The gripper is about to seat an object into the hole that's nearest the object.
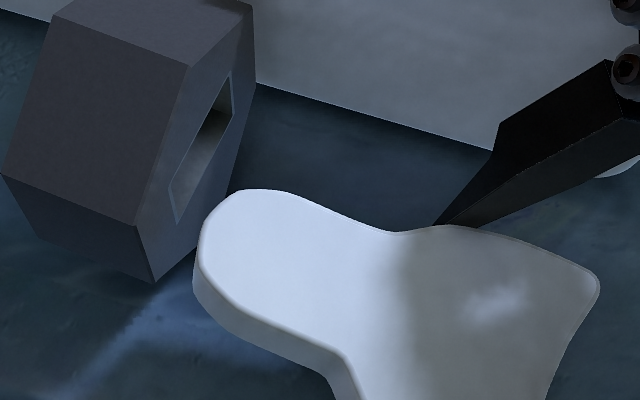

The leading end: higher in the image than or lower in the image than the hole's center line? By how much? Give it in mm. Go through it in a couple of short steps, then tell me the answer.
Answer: Leading end at [201, 235], hole at [203, 147]
Gap along the axis ≈ 9.0 mm
Pushed straight in, it lands at [163, 220]
Its miss has a component of 82.1 px down in the image
Scale that way ≈ 4.51 px/mm
Offset = 82.1 / 4.51 = 18.2 mm
=> 18.2 mm lower

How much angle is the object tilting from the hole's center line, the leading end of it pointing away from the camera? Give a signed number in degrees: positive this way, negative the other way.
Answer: -7

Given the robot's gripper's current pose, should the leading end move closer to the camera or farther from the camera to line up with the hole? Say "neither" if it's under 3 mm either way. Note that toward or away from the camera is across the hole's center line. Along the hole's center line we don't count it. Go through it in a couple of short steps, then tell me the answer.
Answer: Leading end at [201, 235], hole at [203, 147]
Gap along the axis ≈ 9.0 mm
Pushed straight in, it lands at [163, 220]
Its miss has a component of 10.7 px closer to the camera
Scale that way ≈ 1.2 px/mm
Offset = 10.7 / 1.2 = 8.9 mm
=> farther

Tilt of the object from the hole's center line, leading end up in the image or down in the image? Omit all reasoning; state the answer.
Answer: up

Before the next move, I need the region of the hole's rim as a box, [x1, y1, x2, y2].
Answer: [170, 74, 232, 220]

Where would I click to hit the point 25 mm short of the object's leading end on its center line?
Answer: [306, 283]

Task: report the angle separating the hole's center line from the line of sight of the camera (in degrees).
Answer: 75

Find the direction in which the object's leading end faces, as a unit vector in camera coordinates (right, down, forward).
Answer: [-0.91, -0.42, 0.00]

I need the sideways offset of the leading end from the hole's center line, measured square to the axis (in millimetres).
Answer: 20.3
